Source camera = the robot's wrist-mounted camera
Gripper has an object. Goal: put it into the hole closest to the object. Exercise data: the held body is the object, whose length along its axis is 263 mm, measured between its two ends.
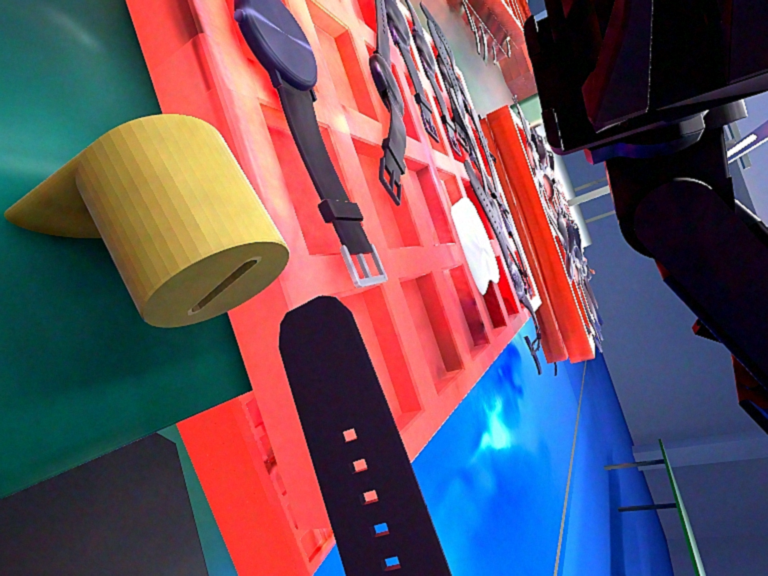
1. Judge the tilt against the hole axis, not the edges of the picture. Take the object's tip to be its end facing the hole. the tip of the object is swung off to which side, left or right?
right

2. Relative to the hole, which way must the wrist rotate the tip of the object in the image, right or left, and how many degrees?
Left, 11 degrees

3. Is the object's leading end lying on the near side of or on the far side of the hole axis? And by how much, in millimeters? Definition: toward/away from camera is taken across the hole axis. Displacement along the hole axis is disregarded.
6.4 mm to the near side

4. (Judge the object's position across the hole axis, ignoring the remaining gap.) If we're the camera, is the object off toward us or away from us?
toward us
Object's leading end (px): (305, 304)
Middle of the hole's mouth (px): (221, 286)
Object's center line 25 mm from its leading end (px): (340, 411)
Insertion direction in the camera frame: [-0.53, -0.82, 0.21]

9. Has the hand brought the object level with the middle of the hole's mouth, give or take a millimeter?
No
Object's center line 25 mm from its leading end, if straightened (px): (362, 401)
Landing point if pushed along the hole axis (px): (272, 248)
